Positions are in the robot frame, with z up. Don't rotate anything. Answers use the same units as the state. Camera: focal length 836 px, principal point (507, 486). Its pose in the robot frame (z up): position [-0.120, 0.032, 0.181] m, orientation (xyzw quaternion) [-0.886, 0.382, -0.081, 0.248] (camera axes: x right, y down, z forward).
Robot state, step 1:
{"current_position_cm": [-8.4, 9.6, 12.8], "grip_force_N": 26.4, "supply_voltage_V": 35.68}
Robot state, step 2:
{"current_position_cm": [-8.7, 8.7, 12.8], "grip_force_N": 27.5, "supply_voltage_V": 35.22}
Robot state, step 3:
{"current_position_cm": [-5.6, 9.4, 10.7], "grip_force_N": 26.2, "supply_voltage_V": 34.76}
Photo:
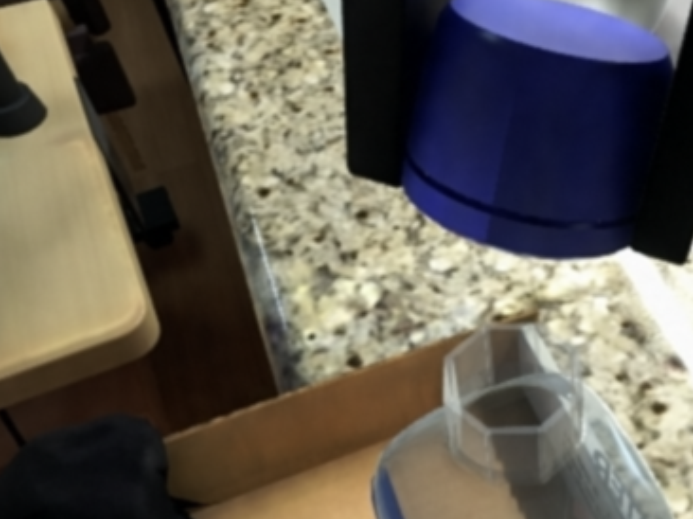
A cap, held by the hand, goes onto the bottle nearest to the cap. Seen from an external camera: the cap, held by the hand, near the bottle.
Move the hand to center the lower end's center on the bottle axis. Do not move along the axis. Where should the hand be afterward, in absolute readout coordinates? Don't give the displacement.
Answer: [-5.5, 10.0, 10.7]

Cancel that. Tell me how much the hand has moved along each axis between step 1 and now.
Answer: [2.8, -0.2, -2.1]

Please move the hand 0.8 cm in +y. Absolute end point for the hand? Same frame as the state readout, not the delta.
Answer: [-5.6, 10.2, 10.7]
